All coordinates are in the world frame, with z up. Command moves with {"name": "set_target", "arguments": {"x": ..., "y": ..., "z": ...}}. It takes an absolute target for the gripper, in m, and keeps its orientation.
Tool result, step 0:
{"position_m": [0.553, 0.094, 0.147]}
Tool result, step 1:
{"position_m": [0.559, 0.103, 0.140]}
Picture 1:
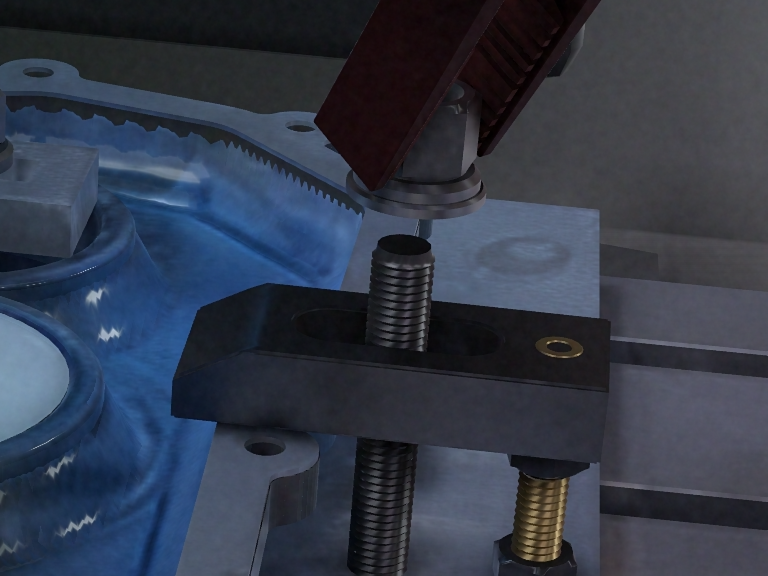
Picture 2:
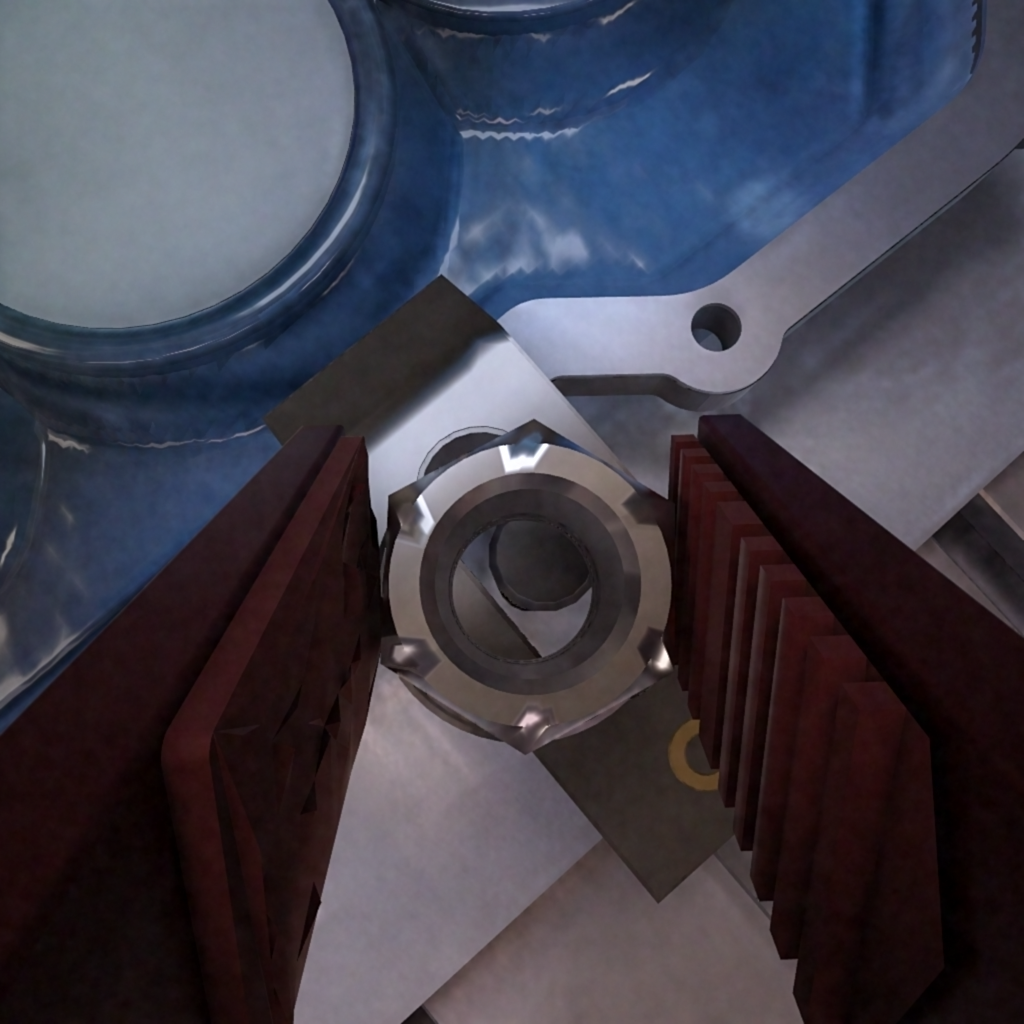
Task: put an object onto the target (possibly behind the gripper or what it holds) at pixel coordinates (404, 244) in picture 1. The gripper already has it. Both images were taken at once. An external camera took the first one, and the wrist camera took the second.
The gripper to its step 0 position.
{"name": "set_target", "arguments": {"x": 0.553, "y": 0.094, "z": 0.147}}
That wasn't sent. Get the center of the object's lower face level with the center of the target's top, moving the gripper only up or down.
{"name": "set_target", "arguments": {"x": 0.559, "y": 0.103, "z": 0.125}}
